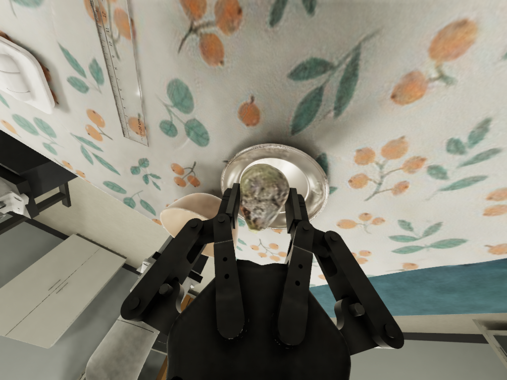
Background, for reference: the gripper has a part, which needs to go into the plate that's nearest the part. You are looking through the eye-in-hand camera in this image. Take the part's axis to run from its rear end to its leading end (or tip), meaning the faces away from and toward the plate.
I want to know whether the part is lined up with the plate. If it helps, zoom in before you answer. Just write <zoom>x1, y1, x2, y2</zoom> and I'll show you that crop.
<zoom>160, 20, 420, 280</zoom>
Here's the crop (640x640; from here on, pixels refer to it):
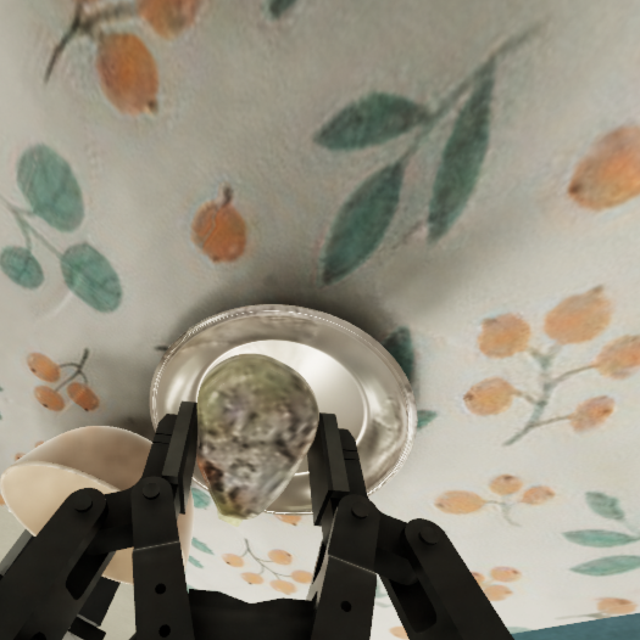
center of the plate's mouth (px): (273, 432)
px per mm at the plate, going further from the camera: 1.4
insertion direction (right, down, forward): [0.21, -0.61, 0.76]
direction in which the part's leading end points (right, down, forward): [0.06, -0.61, 0.79]
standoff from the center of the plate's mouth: 4.1 cm
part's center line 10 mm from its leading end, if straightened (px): (249, 457)
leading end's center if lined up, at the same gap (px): (262, 490)
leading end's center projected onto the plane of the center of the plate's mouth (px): (266, 386)
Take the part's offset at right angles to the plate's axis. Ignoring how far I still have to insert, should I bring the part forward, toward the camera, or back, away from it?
I should bring it back.
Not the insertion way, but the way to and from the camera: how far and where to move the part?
29 mm farther from the camera
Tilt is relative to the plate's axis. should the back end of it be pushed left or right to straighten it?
left
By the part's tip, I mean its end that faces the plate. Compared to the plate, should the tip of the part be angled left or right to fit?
Right.
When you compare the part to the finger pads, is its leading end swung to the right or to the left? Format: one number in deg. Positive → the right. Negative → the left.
0
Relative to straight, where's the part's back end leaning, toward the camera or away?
It's leaning toward the camera.
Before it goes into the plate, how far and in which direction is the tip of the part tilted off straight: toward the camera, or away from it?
2° away from the camera
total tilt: 9°
